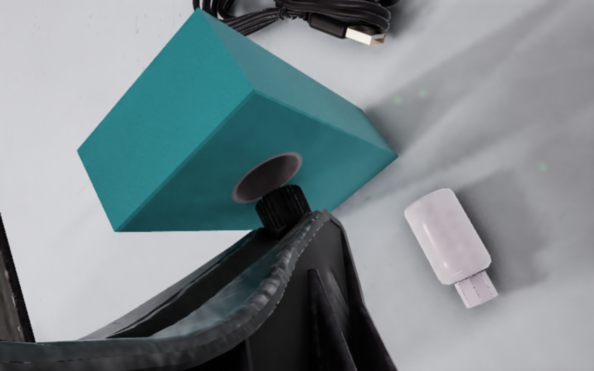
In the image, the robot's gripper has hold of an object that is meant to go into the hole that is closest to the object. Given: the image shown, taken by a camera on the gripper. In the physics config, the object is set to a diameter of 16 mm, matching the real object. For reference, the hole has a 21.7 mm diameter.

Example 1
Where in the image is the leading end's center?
[277, 197]

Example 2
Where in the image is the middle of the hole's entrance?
[267, 178]

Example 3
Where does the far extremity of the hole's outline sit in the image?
[275, 189]

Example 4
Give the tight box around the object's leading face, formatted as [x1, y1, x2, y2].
[254, 183, 300, 210]

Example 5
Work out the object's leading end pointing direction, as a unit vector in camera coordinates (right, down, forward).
[-0.42, -0.83, 0.37]

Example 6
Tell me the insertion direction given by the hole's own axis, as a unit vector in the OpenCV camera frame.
[-0.52, -0.78, 0.35]

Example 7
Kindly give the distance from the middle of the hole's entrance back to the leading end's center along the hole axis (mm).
3.3 mm

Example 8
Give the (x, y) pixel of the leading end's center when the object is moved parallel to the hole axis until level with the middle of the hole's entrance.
[272, 189]

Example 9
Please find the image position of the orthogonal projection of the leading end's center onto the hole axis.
[273, 187]

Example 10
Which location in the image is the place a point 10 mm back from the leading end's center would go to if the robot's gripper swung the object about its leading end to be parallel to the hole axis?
[293, 223]

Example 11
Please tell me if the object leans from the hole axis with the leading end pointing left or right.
Right

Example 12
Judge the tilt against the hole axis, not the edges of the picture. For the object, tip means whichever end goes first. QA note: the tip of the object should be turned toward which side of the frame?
Left

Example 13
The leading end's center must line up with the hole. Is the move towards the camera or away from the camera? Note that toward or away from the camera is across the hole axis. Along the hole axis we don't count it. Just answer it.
Towards

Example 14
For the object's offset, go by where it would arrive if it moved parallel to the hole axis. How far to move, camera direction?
9.3 mm toward the camera.

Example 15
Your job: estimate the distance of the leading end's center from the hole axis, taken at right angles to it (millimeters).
9.4 mm

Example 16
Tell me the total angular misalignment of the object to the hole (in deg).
6.2 degrees
